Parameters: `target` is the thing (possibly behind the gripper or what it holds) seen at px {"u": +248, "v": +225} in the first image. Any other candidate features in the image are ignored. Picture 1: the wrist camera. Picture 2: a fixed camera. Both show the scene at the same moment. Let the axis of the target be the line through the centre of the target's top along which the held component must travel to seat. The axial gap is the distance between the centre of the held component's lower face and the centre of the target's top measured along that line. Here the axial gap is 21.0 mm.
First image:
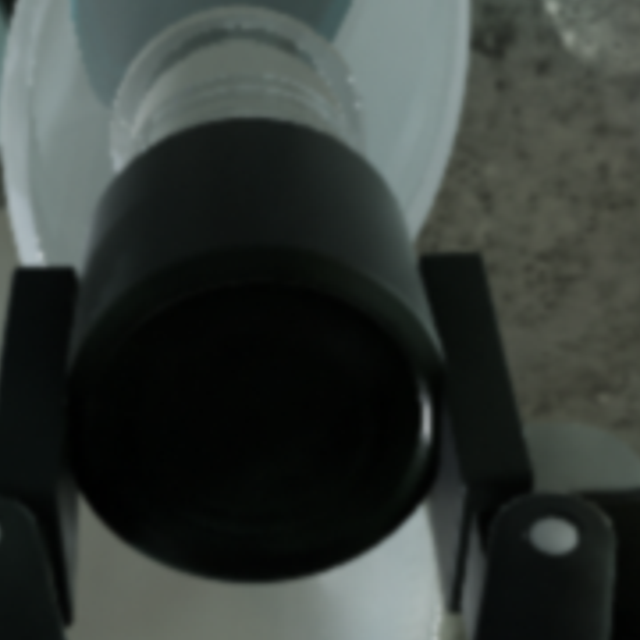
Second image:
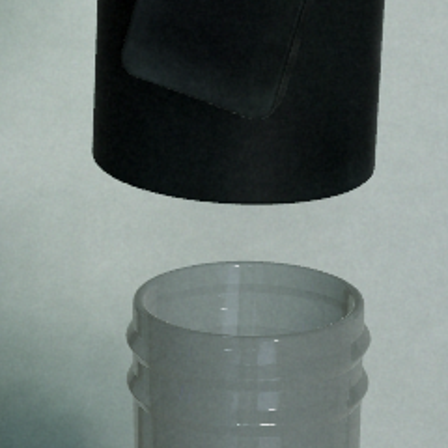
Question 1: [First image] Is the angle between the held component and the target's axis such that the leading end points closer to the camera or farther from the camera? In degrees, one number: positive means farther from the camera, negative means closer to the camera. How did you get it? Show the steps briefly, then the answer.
Leading end at [247, 268]
30 mm back along its center line: [255, 384]
If it were straight, that would be at [255, 373]
The difference has a component of 10.7 px farther from the camera
At about 8.16 px/mm, that's 10.7 / 8.16 = 1.3 mm
Its rear end leans asin(1.3 / 30) = 2° that way, so its leading end points closer to the camera
=> -2
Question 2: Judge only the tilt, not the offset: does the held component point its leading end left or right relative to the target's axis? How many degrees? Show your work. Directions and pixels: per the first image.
Leading end at [247, 268]
30 mm back along its center line: [255, 384]
If it were straight, that would be at [255, 373]
The difference has a component of 1.5 px left
At about 9.19 px/mm, that's 1.5 / 9.19 = 0.2 mm
Its rear end leans asin(0.2 / 30) = 0° that way
=> 0°
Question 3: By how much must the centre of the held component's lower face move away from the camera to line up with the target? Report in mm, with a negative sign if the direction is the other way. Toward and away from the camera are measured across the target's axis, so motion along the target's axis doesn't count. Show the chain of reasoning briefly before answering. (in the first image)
The first image: leading end at [247, 268], target at [248, 225]
The second image: leading end at [232, 161], target at [248, 296]
Let g be the gap along the axis, d the offset away from the first image's camera, and s the offset to the right in the first image
s ≈ -0.7 mm
In the first image it looks 5.4 mm out along the axis: 0.36 g + 0.93 d = 5.4
In the second image it looks 19.7 mm out along the axis: 0.94 g - 0.05 d + 0.33 s = 19.7
Solving: g = 21.1 mm, d = -2.4 mm
=> +2.4
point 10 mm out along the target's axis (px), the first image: [251, 252]
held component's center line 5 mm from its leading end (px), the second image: [234, 128]
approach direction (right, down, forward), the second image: [0.01, 0.95, 0.31]
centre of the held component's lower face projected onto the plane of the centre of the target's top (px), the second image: [231, 297]
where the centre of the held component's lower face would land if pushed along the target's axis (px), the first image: [242, 209]
